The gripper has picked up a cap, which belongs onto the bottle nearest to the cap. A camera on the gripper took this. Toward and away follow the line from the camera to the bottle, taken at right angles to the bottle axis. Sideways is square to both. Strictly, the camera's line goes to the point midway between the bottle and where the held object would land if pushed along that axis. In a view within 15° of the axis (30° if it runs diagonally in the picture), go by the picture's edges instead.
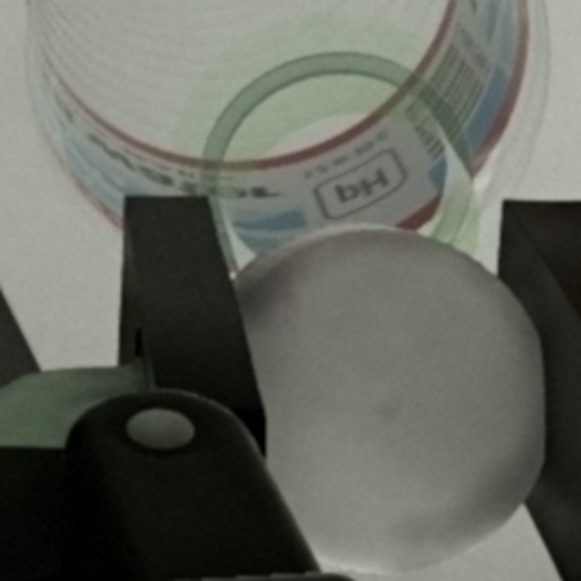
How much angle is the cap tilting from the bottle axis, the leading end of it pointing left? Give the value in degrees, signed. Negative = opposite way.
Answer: 9
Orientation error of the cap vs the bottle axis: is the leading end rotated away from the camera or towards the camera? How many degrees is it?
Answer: 21 deg away
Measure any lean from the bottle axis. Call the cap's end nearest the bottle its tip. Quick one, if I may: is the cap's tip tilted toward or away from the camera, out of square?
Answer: Away
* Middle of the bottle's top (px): (336, 185)
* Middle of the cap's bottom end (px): (357, 387)
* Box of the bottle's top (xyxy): [199, 55, 474, 309]
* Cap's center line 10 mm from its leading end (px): (382, 400)
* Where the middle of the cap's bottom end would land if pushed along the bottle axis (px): (291, 199)
